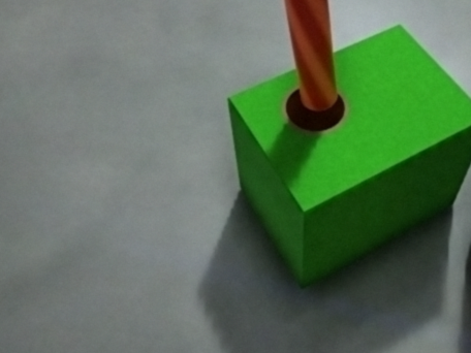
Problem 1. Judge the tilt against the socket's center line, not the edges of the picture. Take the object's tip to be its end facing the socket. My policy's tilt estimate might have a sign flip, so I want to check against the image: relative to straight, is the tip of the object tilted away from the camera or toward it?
The tip is tilted toward the camera.
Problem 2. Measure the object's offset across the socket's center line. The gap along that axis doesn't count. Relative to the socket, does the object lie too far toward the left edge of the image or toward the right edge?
It lies too far toward the right edge.
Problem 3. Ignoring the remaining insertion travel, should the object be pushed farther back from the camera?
No.
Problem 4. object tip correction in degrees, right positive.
-7
